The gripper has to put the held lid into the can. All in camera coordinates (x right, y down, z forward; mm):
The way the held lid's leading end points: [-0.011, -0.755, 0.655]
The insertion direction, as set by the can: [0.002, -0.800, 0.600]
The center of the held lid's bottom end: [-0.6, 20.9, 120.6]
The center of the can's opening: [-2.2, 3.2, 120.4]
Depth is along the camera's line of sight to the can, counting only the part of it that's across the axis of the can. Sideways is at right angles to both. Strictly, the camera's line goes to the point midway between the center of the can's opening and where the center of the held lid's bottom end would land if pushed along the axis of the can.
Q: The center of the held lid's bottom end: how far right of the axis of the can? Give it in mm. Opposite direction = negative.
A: 2

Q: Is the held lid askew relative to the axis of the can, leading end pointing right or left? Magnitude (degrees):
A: left, 1°

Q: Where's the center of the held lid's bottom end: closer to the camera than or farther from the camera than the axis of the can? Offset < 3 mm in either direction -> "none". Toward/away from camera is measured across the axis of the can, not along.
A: farther

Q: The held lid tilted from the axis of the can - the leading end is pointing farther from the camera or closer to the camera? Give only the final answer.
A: farther
